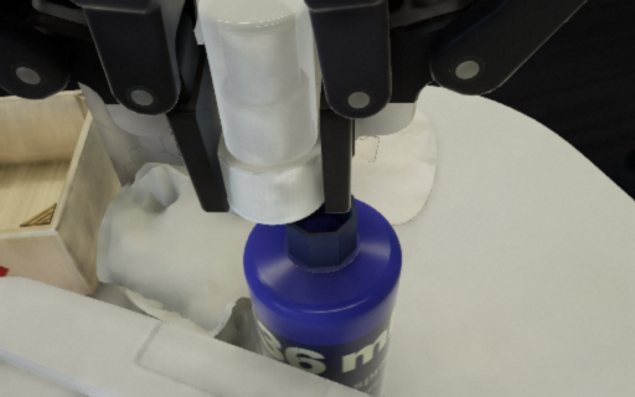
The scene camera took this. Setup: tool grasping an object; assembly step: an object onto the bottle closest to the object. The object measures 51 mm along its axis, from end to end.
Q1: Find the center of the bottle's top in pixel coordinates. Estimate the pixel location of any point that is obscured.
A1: [320, 208]
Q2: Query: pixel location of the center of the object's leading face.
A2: [277, 184]
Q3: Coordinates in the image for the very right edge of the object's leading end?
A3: [330, 180]
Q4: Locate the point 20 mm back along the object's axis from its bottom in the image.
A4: [270, 125]
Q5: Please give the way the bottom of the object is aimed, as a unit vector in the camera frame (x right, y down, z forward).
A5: [0.03, 0.68, 0.73]
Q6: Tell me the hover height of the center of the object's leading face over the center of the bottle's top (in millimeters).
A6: 14.7
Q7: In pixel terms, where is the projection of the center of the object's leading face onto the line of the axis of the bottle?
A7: [319, 172]
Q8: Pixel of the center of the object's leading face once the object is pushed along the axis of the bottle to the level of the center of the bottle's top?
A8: [282, 221]
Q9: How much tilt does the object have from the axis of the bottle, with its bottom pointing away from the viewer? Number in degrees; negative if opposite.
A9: 0
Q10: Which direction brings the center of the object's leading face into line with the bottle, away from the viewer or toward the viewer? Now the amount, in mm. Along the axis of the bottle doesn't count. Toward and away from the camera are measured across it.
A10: 3.6 mm away
